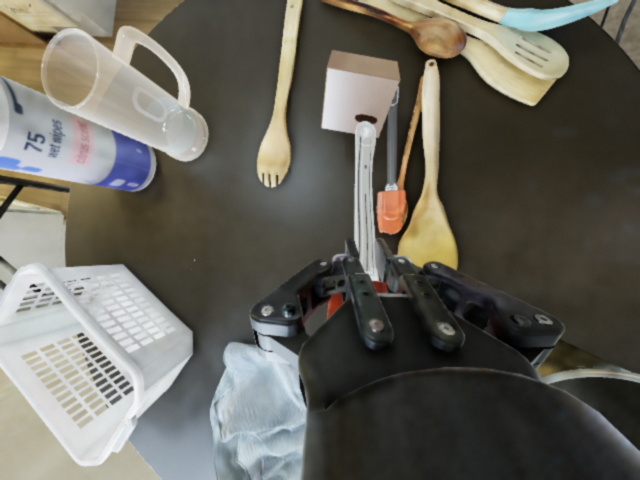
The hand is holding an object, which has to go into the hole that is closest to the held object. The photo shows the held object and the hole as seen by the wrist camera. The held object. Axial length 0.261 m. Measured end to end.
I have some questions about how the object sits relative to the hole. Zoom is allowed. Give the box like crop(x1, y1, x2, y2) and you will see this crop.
crop(300, 80, 400, 180)
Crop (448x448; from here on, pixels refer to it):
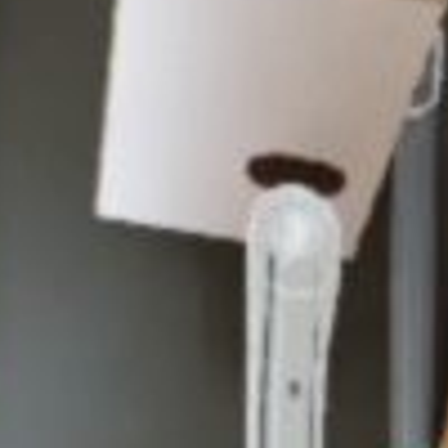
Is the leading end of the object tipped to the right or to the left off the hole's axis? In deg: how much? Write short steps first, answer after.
Leading end at [293, 191]
50 mm back along its center line: [290, 354]
If it were straight, that would be at [289, 314]
The difference has a component of 3.0 px to the right
At about 4.49 px/mm, that's 3.0 / 4.49 = 0.7 mm
Its tail end leans asin(0.7 / 50) = 1° that way, so its leading end points to the left
Answer: Left, 1°
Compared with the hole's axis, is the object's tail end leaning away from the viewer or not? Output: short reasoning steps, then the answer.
If it were straight, the object would be seen about 28° from end-on
It's seen about 41° from end-on
Its tail end leans 41 - 28 = 13° away from the viewer, so its leading end points toward the viewer
Answer: Yes
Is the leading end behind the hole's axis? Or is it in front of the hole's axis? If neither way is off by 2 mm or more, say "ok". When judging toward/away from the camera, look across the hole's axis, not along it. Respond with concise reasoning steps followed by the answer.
Leading end at [293, 191], hole at [296, 175]
Gap along the axis ≈ 5.8 mm
Pushed straight in, it lands at [293, 179]
Its miss has a component of 3.3 px away from the viewer
Scale that way ≈ 4.1 px/mm
Offset = 3.3 / 4.1 = 0.8 mm
Answer: ok
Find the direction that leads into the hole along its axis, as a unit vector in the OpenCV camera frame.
[0.14, -0.86, 0.50]
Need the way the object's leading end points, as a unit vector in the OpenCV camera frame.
[0.08, -0.95, 0.30]
